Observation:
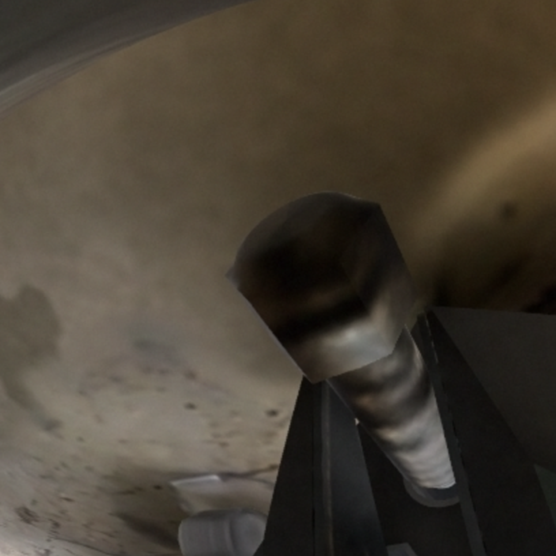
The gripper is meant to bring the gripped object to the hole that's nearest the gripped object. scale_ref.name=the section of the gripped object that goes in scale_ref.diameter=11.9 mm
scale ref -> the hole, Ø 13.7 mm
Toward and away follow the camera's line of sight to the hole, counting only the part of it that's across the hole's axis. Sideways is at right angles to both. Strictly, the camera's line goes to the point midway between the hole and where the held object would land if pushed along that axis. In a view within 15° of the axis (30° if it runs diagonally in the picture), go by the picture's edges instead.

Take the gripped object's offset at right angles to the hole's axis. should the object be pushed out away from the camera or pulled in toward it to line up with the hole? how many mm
pushed out away from the camera, 2.7 mm

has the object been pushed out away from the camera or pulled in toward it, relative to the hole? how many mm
pulled in toward the camera, 2.7 mm

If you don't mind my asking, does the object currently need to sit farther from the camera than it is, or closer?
farther
